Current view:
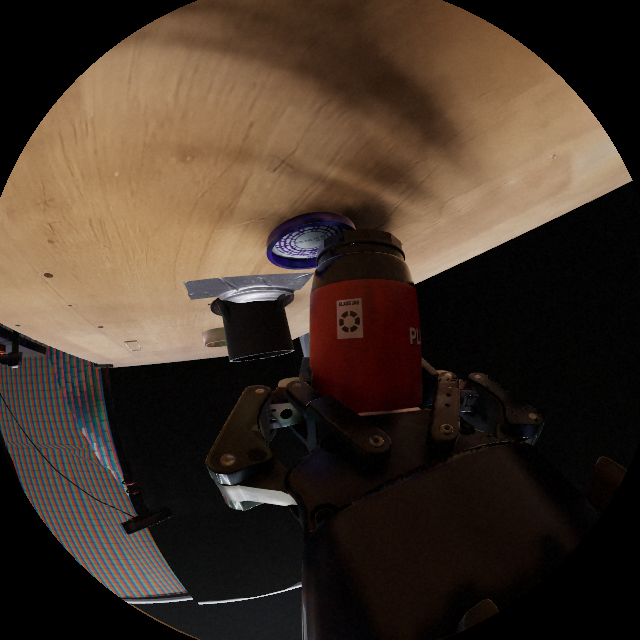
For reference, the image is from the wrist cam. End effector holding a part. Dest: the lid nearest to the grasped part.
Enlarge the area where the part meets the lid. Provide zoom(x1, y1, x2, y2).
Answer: zoom(210, 130, 500, 420)
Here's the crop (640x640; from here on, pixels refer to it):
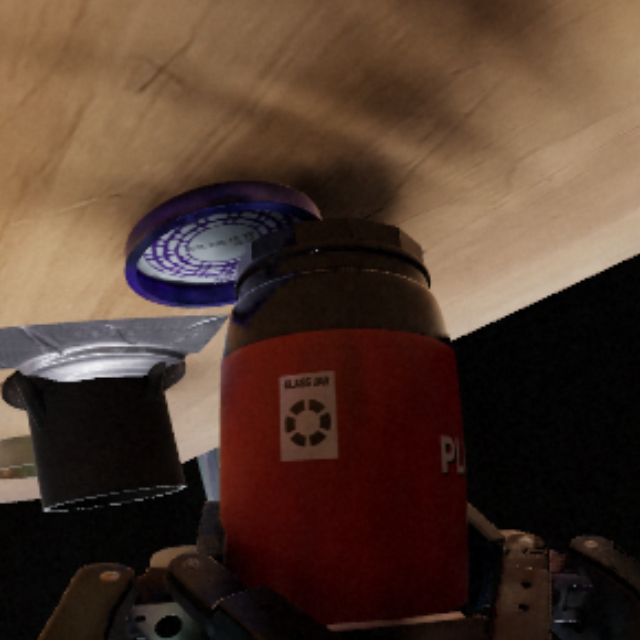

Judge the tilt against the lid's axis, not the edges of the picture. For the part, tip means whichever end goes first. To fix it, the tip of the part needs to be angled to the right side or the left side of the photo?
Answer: It needs to be angled to the left side.

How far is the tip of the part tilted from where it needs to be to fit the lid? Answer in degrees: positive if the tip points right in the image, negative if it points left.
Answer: +11°

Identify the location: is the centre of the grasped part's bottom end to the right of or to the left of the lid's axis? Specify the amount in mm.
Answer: 32.0 mm right

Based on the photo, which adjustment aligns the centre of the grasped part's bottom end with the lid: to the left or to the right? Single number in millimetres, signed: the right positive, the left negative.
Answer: -32.0
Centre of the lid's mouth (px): (227, 262)
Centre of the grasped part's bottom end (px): (330, 262)
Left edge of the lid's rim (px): (141, 288)
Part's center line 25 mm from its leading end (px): (335, 335)
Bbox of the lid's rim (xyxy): [135, 209, 316, 303]
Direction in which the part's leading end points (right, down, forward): [-0.01, -0.99, 0.17]
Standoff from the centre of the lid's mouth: 7.0 mm
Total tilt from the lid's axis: 11°
